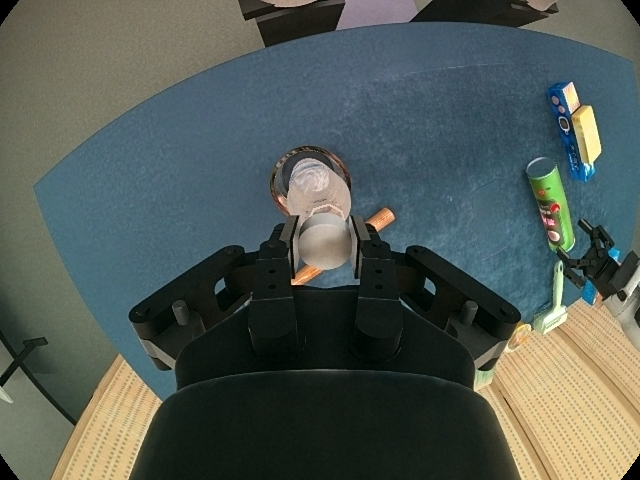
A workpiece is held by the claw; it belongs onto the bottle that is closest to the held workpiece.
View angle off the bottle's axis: 19°
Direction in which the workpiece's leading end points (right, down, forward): [0.01, -0.53, 0.85]
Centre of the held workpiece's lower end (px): (324, 235)
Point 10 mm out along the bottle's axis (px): (328, 228)
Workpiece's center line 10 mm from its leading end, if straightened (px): (326, 242)
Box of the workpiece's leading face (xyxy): [299, 212, 350, 256]
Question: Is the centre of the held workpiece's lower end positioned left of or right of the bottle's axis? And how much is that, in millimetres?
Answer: 3.2 mm left
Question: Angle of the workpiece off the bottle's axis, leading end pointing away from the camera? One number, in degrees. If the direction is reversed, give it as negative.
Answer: -9
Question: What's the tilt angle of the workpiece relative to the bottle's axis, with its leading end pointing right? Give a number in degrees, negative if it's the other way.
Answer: 8
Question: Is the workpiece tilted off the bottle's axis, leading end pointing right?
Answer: Yes
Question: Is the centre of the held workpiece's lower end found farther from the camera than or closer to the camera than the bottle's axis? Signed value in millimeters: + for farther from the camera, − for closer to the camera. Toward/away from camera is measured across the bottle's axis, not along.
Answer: 3.9
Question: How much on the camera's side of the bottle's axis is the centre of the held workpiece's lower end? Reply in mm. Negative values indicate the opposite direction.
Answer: -3.9
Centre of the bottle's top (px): (326, 223)
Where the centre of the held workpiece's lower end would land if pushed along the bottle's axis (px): (323, 230)
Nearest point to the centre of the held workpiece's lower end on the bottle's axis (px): (328, 228)
